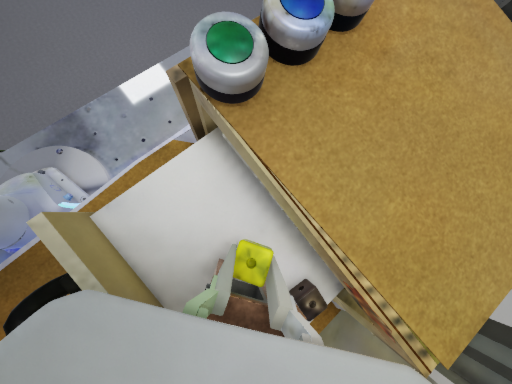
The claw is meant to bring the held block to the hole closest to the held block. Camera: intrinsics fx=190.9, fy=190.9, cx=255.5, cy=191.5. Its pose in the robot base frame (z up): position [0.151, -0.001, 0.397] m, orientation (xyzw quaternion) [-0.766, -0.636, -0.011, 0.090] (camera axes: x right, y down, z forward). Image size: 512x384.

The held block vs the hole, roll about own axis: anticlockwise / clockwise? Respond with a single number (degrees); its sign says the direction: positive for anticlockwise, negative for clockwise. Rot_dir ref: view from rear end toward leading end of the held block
-11
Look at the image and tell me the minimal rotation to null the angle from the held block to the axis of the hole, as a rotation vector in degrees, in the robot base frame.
[1, 1, 1]
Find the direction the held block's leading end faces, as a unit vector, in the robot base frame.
[0.86, -0.50, 0.02]
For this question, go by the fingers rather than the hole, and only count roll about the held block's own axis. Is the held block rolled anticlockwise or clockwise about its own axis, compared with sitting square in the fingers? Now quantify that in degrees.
Clockwise, 10°
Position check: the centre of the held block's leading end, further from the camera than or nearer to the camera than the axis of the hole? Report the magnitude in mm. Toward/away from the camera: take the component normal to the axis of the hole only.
Hard to tell from this view: probably between 6.0 mm nearer and 7.0 mm further. I'd look again from closer, or from another side.
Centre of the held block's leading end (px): (246, 277)
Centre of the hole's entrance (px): (243, 288)
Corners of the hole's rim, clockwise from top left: (226, 276), (258, 286), (264, 301), (225, 290)
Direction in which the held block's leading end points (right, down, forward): [-0.32, 0.93, -0.18]
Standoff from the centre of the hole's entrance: 9.7 mm
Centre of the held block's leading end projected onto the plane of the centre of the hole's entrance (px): (243, 287)
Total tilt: 1°
